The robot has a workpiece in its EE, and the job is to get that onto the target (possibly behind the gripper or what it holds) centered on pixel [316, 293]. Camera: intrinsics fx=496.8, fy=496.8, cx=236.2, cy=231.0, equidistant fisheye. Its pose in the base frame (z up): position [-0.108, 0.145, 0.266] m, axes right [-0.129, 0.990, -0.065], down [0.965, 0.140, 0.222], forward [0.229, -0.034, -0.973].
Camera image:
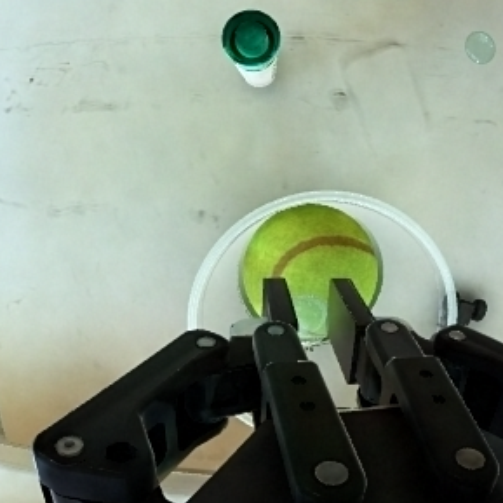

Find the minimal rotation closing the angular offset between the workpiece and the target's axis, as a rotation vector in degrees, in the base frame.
[6, -5, 0]
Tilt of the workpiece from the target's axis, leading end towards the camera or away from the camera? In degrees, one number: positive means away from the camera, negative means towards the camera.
-7
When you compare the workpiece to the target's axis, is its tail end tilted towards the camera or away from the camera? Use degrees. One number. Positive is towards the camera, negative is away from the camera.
-7
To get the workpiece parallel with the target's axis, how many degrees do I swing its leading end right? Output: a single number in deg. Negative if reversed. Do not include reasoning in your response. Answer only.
4
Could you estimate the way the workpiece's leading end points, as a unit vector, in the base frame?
[-0.10, -0.10, -0.99]
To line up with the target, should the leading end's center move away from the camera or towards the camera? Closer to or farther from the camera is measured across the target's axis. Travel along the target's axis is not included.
away
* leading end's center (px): (302, 317)
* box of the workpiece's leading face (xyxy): [275, 292, 329, 340]
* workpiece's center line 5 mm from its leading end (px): (304, 323)
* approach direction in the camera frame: [0.07, -0.22, 0.97]
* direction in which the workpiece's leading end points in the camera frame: [-0.03, -0.33, 0.94]
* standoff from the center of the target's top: 28.0 mm
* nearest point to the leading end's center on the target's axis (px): (322, 320)
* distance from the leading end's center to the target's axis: 7.5 mm
